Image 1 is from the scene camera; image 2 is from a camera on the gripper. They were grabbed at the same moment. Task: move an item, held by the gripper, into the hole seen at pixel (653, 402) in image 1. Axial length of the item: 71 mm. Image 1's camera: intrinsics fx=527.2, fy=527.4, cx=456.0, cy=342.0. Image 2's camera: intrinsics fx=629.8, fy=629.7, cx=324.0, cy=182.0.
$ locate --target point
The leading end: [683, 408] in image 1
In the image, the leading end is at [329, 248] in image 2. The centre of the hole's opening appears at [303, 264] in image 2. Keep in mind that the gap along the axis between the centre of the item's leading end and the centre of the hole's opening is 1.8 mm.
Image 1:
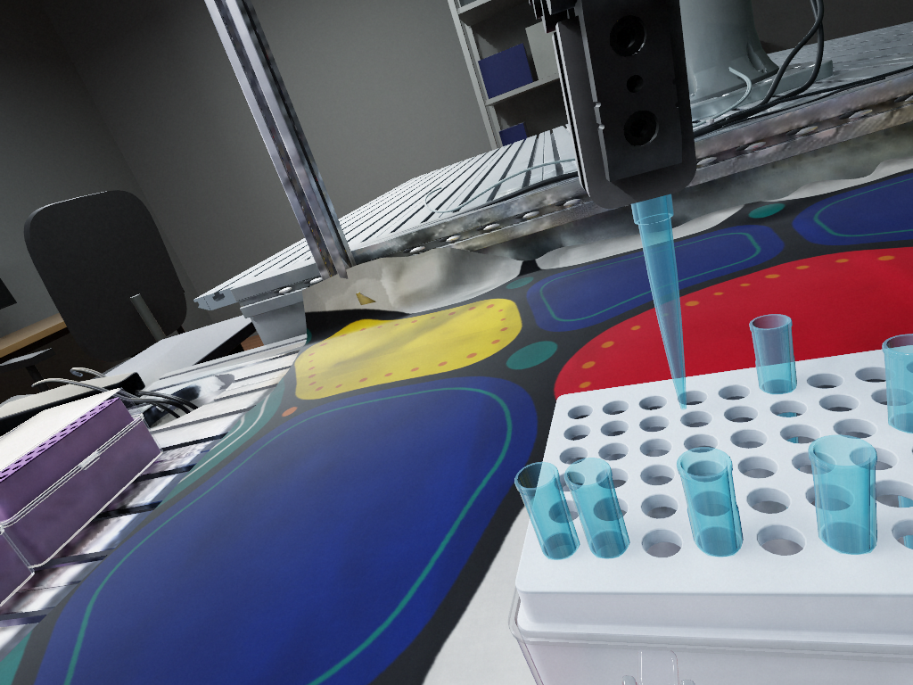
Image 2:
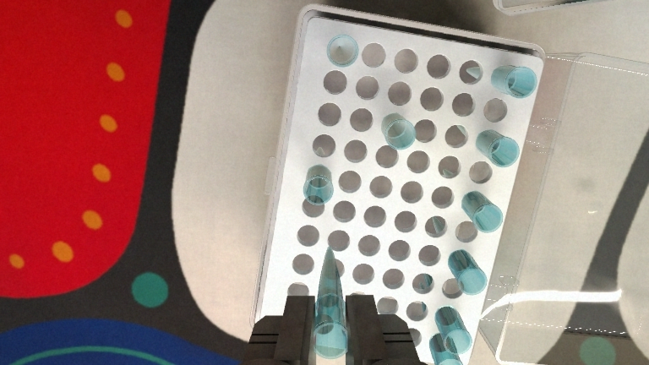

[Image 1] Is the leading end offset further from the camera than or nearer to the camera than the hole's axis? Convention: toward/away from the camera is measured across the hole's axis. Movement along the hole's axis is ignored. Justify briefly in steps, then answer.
Image 1: leading end at [683, 408], hole at [653, 402]
Image 2: leading end at [329, 248], hole at [303, 264]
Let g be the gap along the axis, d the offset away from image 1's camera, and s the offset to the right in image 1
s ≈ 7.4 mm
In image 1 it looks -2.9 mm out along the axis: 0.85 g + 0.53 d - 0.01 s = -2.9
In image 2 it looks 8.5 mm across the axis (right is positive): -1.0 d + 0.03 s = 8.5
Solving: g = 1.8 mm, d = -8.3 mm
Answer: Nearer
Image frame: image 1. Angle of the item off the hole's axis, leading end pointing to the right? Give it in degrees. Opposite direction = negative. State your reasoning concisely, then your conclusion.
Leading end at [683, 408]
50 mm back along its center line: [655, 227]
If it were straight, that would be at [646, 230]
The difference has a component of 9.8 px to the right
At about 4.59 px/mm, that's 9.8 / 4.59 = 2.1 mm
Its rear end leans asin(2.1 / 50) = 2° that way, so its leading end points to the left
Answer: -2
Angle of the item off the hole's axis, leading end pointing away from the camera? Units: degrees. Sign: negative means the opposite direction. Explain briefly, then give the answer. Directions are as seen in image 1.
If it were straight, the item would be seen about 57° from end-on
It's seen about 58° from end-on
Its rear end leans 58 - 57 = 1° further from the camera, so its leading end points nearer to the camera
Answer: -1
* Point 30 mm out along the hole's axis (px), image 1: [631, 308]
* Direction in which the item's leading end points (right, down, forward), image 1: [0.28, 0.89, 0.35]
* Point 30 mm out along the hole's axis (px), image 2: [300, 300]
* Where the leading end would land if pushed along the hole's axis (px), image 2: [329, 246]
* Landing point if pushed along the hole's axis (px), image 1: [684, 413]
